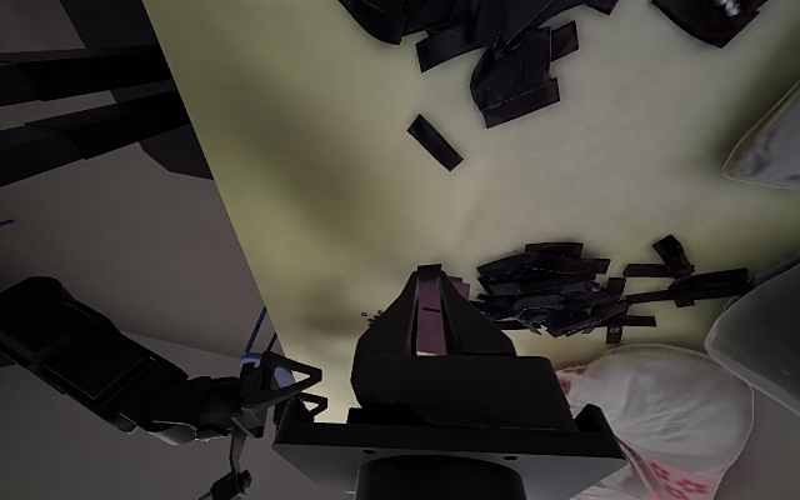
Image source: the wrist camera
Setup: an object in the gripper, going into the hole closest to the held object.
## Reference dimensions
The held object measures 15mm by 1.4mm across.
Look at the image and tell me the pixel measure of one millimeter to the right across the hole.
1.2
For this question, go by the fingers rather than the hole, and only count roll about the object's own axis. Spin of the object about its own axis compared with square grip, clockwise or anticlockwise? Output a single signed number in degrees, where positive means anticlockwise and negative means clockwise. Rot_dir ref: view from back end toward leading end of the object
+5
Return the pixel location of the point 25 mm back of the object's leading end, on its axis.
[426, 280]
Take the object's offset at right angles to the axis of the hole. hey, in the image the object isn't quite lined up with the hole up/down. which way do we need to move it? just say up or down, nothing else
down
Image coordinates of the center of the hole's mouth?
[431, 310]
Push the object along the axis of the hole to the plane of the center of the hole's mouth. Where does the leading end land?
[424, 294]
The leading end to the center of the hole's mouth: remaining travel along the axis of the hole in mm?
Can't tell exactly when looking along the axis: about 6 to 30 mm. A look from the side would settle it.
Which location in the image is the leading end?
[425, 288]
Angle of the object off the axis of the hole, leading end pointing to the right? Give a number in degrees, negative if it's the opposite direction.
0
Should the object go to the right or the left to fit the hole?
It should go to the right.
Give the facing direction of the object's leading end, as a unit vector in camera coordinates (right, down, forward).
[0.05, 0.38, 0.92]
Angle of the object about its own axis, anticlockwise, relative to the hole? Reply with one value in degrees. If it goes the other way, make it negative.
+14
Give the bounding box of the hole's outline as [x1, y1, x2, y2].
[422, 307, 441, 312]
